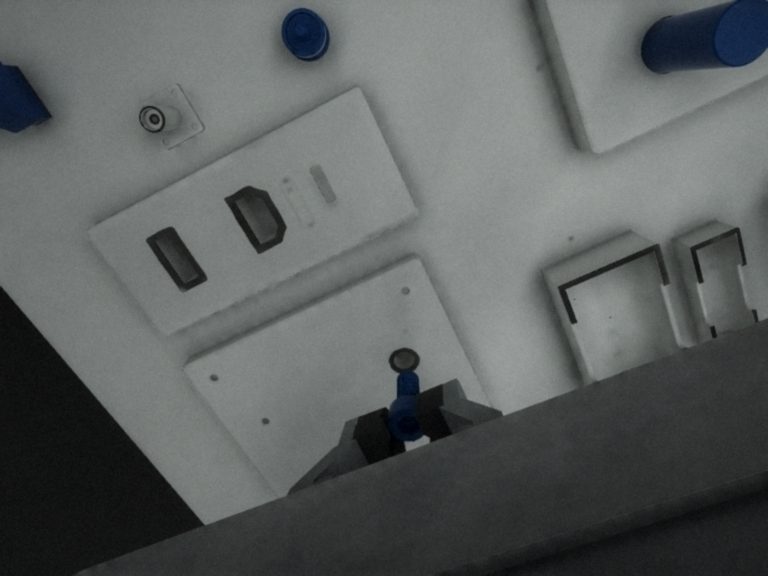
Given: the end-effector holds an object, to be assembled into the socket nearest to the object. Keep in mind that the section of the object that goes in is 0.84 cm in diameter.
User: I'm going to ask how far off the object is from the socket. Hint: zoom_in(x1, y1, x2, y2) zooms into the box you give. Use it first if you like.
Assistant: zoom_in(340, 300, 470, 430)
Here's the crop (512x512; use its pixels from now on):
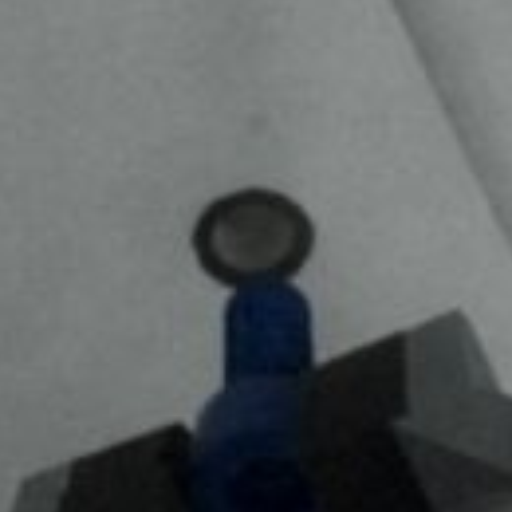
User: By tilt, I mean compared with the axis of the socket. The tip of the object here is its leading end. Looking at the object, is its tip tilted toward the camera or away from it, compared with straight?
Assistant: away
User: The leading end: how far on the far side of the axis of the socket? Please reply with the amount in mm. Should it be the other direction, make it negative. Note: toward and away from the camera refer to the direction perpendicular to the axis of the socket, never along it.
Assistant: -5
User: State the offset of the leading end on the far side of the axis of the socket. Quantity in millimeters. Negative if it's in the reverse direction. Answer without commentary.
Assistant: -5
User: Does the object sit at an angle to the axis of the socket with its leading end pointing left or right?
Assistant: right
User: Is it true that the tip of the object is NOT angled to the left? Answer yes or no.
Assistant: yes
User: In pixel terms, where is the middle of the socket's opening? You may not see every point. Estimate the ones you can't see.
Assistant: (253, 240)
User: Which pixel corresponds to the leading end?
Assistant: (267, 313)
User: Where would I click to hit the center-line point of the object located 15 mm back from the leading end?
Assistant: (267, 401)
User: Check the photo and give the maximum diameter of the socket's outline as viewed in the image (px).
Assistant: 81
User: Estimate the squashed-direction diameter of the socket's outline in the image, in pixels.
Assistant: 71
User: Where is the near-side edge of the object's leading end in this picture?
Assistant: (263, 275)
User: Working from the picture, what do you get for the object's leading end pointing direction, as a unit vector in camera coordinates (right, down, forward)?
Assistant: [0.05, -0.34, 0.94]
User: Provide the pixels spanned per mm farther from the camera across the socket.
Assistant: 8.1
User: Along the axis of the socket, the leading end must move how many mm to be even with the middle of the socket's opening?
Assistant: 22 mm
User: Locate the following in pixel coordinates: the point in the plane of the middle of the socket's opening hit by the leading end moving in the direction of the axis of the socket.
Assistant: (253, 200)
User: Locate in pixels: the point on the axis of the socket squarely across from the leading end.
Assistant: (266, 356)
